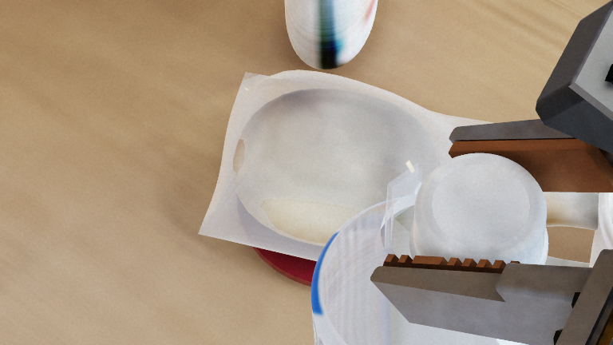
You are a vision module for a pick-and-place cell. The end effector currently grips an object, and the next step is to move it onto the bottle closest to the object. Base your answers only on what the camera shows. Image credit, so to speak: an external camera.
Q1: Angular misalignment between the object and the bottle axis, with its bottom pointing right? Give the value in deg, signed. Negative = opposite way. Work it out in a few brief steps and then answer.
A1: Bottom at (478, 244)
10 mm back along its center line: (479, 221)
If it were straight, that would be at (480, 218)
The difference has a component of 0.9 px left
At about 4.68 px/mm, that's 0.9 / 4.68 = 0.2 mm
Its back end leans asin(0.2 / 10) = 1° that way, so its bottom points right
Final answer: 1
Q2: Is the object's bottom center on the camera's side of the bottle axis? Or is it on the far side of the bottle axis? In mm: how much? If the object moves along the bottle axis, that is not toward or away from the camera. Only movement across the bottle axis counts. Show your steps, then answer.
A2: Bottom at (478, 244), bottle at (436, 203)
Gap along the axis ≈ 4.2 mm
Pushed straight on, it lands at (477, 255)
Its miss has a component of 48.5 px towards the camera
Scale that way ≈ 3.64 px/mm
Offset = 48.5 / 3.64 = 13.3 mm
Final answer: Camera's side, 13.3 mm
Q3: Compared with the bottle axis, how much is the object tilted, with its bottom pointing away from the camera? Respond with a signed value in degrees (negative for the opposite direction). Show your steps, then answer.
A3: Bottom at (478, 244)
10 mm back along its center line: (479, 221)
If it were straight, that would be at (480, 218)
The difference has a component of 3.1 px towards the camera
At about 3.8 px/mm, that's 3.1 / 3.8 = 0.8 mm
Its back end leans asin(0.8 / 10) = 5° that way, so its bottom points away from the camera
Final answer: 5
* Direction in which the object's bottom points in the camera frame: [0.07, 0.53, 0.84]
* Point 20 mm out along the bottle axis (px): (439, 149)
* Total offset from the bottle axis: 16.7 mm
